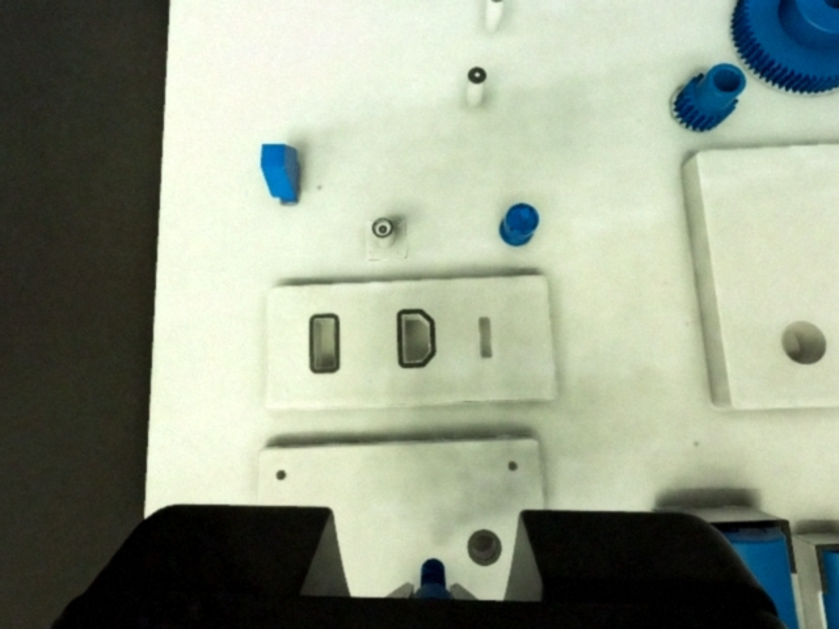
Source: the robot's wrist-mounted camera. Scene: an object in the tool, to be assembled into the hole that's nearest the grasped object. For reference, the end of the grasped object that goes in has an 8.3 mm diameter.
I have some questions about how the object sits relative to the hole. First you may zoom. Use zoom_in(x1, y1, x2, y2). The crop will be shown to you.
zoom_in(330, 429, 530, 629)
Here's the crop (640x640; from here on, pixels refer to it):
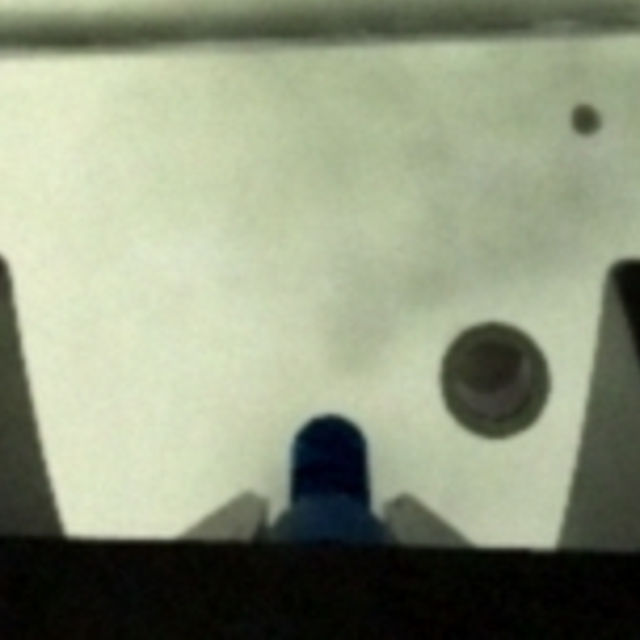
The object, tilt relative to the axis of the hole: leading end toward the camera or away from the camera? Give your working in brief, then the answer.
If it were straight, the object would be seen about 19° from end-on
It's seen about 27° from end-on
Its rear end leans 27 - 19 = 8° away from the camera, so its leading end points toward the camera
Answer: Toward
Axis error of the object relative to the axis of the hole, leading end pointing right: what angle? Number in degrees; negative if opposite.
3
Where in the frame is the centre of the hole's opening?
[495, 380]
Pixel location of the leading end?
[329, 450]
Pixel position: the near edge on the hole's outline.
[487, 341]
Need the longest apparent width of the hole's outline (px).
80
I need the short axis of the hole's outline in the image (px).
75
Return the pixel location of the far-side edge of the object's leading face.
[336, 488]
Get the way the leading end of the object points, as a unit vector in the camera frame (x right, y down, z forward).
[0.04, 0.02, 1.00]
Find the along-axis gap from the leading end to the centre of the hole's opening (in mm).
13.9
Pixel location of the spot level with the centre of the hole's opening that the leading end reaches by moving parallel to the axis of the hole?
[329, 406]
